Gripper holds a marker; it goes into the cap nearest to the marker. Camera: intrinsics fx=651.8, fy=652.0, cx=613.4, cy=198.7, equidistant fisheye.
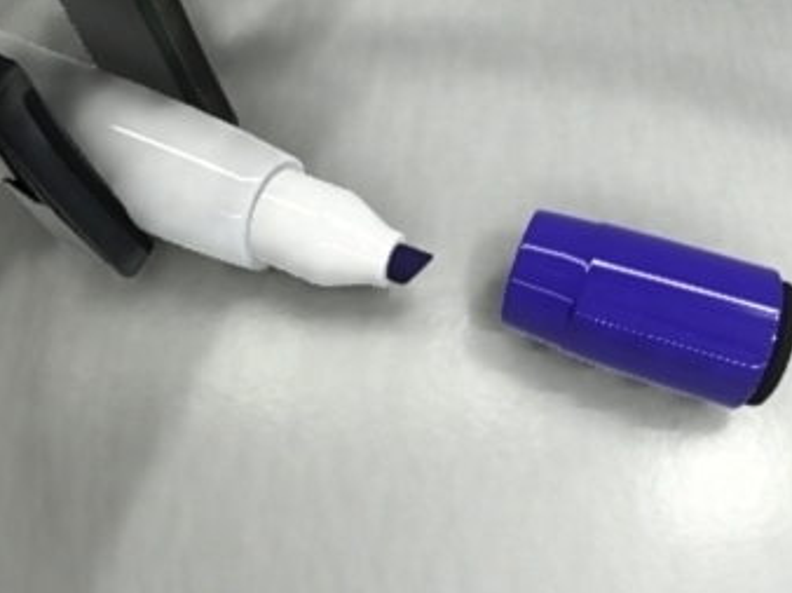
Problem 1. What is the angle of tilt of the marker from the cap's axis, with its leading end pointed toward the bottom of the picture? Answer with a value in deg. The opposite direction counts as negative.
0.6
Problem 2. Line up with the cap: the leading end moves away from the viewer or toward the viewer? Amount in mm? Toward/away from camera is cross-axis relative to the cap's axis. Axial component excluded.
Hard to tell from this view: probably between 3.0 mm toward and 8.0 mm away. A closer look or another angle would help.
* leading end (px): [430, 267]
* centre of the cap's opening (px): [519, 266]
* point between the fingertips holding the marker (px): [148, 183]
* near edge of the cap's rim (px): [514, 262]
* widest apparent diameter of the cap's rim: 104 px
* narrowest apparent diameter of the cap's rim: 11 px
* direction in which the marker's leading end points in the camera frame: [0.95, 0.32, 0.00]
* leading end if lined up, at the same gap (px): [444, 240]
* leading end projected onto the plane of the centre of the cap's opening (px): [508, 293]
